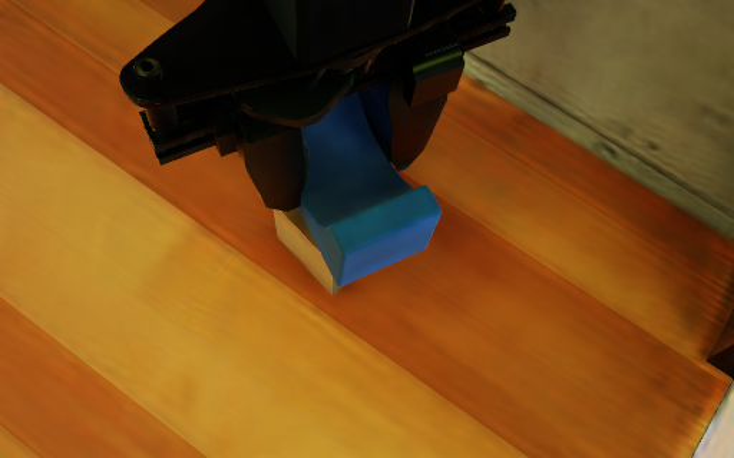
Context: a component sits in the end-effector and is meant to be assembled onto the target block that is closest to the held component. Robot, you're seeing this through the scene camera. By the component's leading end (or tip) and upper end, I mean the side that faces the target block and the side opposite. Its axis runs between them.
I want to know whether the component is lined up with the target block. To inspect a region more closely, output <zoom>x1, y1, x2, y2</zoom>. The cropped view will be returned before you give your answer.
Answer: <zoom>210, 100, 470, 360</zoom>
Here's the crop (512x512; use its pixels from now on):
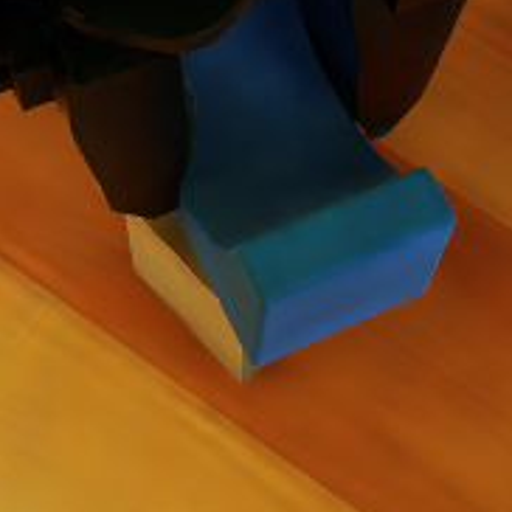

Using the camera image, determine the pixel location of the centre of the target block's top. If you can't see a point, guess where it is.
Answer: (248, 206)

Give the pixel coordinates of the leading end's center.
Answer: (254, 167)

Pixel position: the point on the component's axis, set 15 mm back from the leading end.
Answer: (261, 123)

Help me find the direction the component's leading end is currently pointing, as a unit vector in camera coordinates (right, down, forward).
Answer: [-0.10, 0.37, 0.92]

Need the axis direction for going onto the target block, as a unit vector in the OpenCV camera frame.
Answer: [-0.04, 0.38, 0.92]

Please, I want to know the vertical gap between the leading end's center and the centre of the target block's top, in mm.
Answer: 9.2

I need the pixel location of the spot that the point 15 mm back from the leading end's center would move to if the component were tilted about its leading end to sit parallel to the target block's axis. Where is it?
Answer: (255, 123)

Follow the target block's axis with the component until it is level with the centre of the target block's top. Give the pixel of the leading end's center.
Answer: (253, 191)

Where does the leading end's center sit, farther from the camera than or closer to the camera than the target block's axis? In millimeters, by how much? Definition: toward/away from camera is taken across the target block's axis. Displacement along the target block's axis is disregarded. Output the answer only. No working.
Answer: 2.7 mm farther

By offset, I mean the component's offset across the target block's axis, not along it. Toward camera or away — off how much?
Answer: 2.7 mm away from the camera.

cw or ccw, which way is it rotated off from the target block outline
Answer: cw

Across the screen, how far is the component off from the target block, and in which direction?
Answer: 0.9 mm to the right

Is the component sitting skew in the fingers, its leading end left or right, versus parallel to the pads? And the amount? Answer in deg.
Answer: 0.2° left

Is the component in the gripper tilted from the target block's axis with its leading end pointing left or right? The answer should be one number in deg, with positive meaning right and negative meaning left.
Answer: -3.3

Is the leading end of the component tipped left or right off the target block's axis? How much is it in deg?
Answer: 3.3° left

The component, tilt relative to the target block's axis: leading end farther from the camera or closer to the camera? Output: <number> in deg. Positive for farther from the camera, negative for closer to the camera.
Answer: 0.1
